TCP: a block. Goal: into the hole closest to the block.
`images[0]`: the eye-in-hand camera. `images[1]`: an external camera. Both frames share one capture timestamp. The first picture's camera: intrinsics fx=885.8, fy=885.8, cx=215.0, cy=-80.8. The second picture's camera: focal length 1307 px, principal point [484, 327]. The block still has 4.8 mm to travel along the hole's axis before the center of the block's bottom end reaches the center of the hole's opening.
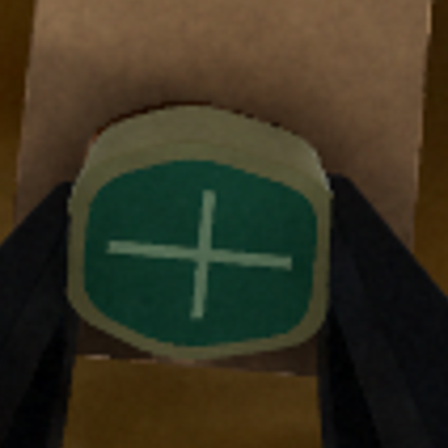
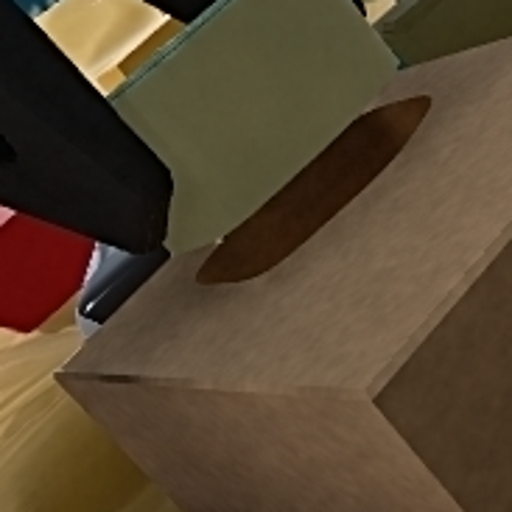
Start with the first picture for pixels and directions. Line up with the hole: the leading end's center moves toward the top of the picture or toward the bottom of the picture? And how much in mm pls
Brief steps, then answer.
Leading end at [201, 202], hole at [196, 197]
Gap along the axis ≈ 4.8 mm
Pushed straight in, it lands at [201, 192]
Its miss has a component of 4.7 px toward the top of the picture
Scale that way ≈ 7.65 px/mm
Offset = 4.7 / 7.65 = 0.6 mm
Answer: 0.6 mm down
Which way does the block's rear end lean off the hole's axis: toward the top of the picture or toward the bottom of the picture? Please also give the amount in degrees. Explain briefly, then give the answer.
Leading end at [201, 202]
10 mm back along its center line: [200, 232]
If it were straight, that would be at [200, 224]
The difference has a component of 7.7 px toward the bottom of the picture
At about 8.76 px/mm, that's 7.7 / 8.76 = 0.9 mm
Its rear end leans asin(0.9 / 10) = 5° that way, so its leading end points toward the top of the picture
Answer: 5° down
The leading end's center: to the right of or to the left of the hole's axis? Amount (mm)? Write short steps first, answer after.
Leading end at [201, 202], hole at [196, 197]
Gap along the axis ≈ 4.8 mm
Pushed straight in, it lands at [201, 192]
Its miss has a component of 4.7 px right
Scale that way ≈ 7.53 px/mm
Offset = 4.7 / 7.53 = 0.6 mm
Answer: 0.6 mm right
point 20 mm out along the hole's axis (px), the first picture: [195, 244]
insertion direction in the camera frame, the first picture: [-0.01, 0.05, 1.00]
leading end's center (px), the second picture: [287, 155]
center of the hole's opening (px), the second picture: [315, 187]
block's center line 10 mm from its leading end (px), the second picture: [223, 81]
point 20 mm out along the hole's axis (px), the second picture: [195, 36]
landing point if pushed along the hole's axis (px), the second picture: [314, 190]
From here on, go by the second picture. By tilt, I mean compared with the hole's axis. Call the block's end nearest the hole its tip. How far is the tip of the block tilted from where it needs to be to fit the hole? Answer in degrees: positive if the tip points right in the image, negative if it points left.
+2°
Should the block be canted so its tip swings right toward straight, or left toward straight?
Left
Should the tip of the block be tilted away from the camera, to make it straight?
Yes
